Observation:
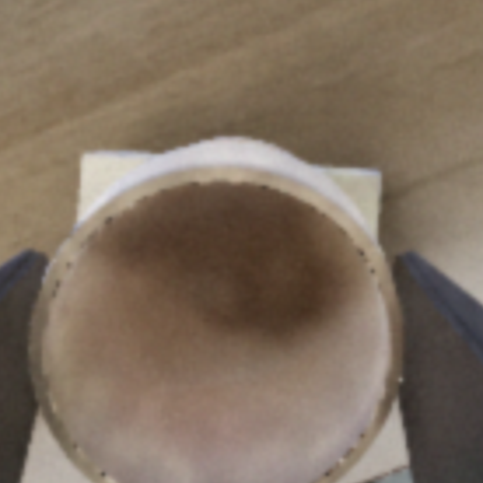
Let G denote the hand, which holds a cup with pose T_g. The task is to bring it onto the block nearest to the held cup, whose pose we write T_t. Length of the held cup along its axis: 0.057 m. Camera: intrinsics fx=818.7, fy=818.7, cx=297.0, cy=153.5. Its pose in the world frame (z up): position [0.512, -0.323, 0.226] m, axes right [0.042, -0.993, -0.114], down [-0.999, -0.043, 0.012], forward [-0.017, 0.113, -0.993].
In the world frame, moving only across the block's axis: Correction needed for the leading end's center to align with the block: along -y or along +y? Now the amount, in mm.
3 mm +y
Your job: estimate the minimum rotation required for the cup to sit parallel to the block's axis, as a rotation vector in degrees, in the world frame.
[-10, 6, 0]
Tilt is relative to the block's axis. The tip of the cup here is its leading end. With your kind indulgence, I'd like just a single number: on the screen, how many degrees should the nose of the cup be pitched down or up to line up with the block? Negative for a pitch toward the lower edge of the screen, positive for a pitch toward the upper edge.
-6°
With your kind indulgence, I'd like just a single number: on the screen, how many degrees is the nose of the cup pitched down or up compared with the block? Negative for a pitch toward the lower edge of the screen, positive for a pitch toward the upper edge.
+6°
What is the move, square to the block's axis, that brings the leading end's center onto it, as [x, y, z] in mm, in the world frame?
[0.7, 2.9, 0.0]
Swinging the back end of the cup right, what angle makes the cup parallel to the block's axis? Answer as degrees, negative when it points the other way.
-10
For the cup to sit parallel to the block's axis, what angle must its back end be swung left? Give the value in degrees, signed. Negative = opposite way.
10
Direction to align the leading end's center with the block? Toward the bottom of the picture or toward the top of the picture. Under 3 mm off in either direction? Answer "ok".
ok
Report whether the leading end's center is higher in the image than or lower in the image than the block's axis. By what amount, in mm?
1 mm lower
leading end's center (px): [231, 243]
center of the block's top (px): [222, 236]
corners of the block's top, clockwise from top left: [80, 151], [381, 173], [370, 323], [71, 295]
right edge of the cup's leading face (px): [338, 240]
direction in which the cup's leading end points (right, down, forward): [-0.05, -0.12, 0.99]
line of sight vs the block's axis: 13°
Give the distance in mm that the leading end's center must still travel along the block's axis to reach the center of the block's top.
Can't tell exactly when looking along the axis: probably 3 to 21 mm. A look from the side would help.
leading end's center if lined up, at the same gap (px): [216, 239]
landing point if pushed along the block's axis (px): [237, 240]
